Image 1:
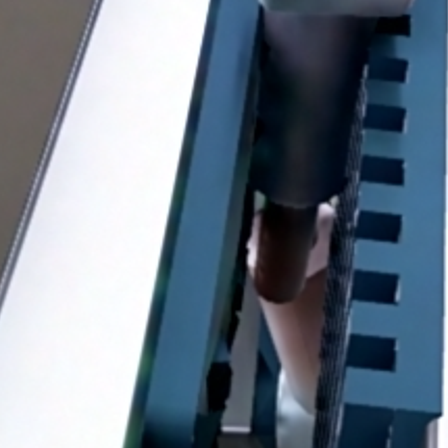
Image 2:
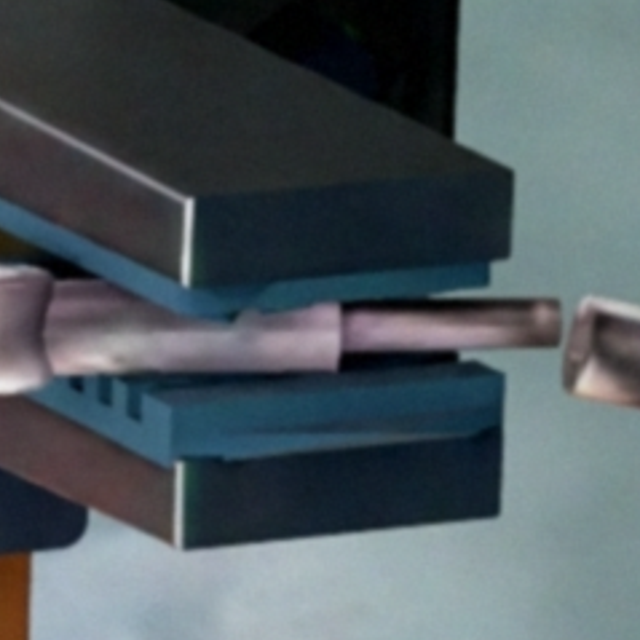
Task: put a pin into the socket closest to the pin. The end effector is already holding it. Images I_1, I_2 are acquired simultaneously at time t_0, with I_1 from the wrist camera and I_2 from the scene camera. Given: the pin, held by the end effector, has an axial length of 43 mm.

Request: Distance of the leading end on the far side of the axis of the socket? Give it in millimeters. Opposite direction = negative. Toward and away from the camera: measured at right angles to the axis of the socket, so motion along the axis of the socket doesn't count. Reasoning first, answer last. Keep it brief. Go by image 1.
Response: Image 1: leading end at (278, 283), socket at (292, 238)
Image 2: leading end at (562, 323), socket at (581, 344)
Let g be the gap along the axis, d the offset away from image 1's camera, and s the offset to the right in image 1
s ≈ -1.5 mm
In image 1 it looks -2.5 mm out along the axis: 0.53 g + 0.85 d + 0.01 s = -2.5
In image 2 it looks 1.4 mm out along the axis: 0.97 g - 0.23 d - 0.02 s = 1.4
Solving: g = 0.6 mm, d = -3.3 mm
Final answer: -3.3
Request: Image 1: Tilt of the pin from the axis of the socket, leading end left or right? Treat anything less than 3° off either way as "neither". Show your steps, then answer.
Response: Leading end at (278, 283)
20 mm back along its center line: (306, 108)
If it were straight, that would be at (235, 99)
The difference has a component of 66.8 px right
At about 18.31 px/mm, that's 66.8 / 18.31 = 3.6 mm
Its tail end leans asin(3.6 / 20) = 10° that way, so its leading end points left
Final answer: left
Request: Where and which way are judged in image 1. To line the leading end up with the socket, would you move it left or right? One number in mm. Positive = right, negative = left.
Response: 1.5
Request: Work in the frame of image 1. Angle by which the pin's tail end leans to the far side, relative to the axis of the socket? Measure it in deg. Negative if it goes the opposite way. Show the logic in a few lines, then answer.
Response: Leading end at (278, 283)
20 mm back along its center line: (306, 108)
If it were straight, that would be at (235, 99)
The difference has a component of 20.5 px to the near side
At about 14.83 px/mm, that's 20.5 / 14.83 = 1.4 mm
Its tail end leans asin(1.4 / 20) = 4° that way, so its leading end points to the far side
Final answer: -4
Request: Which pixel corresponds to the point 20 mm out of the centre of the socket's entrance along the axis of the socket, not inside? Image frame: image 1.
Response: (252, 52)
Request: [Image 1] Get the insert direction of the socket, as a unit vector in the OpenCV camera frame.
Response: [0.04, 0.64, 0.76]
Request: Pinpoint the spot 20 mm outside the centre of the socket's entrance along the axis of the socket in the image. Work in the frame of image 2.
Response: (276, 288)
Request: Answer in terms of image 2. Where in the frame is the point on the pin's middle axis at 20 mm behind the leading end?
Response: (252, 325)
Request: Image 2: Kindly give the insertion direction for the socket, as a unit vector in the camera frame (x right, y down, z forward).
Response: [0.97, 0.17, 0.14]
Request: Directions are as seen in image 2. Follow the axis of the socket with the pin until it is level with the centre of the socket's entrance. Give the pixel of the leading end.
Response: (572, 324)
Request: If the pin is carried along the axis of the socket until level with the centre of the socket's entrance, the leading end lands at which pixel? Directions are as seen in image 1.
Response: (279, 288)
